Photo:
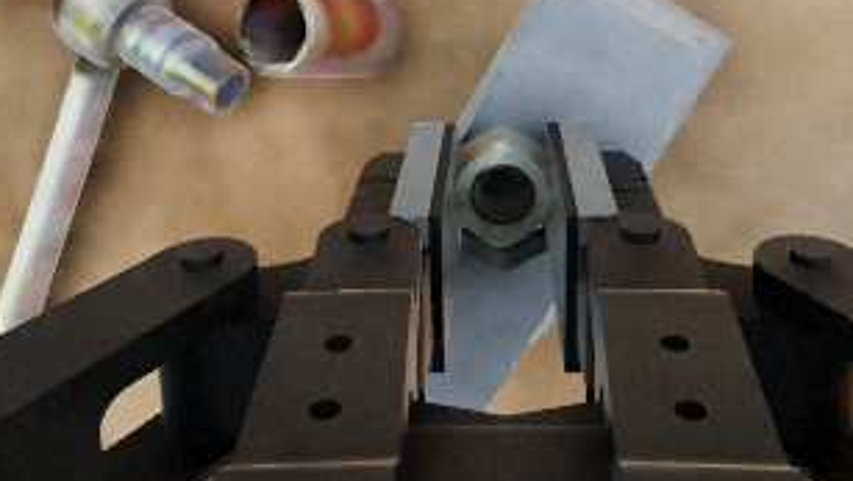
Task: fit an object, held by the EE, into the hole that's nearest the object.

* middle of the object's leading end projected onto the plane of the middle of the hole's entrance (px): (501, 164)
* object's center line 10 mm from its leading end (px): (502, 194)
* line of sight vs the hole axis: 25°
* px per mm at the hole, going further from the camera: 5.5
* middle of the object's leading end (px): (501, 173)
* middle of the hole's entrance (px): (505, 223)

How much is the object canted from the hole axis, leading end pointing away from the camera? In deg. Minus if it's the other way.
3
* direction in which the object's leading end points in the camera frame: [0.02, -0.16, 0.99]

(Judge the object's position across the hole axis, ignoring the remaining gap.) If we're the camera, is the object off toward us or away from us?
toward us

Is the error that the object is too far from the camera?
No
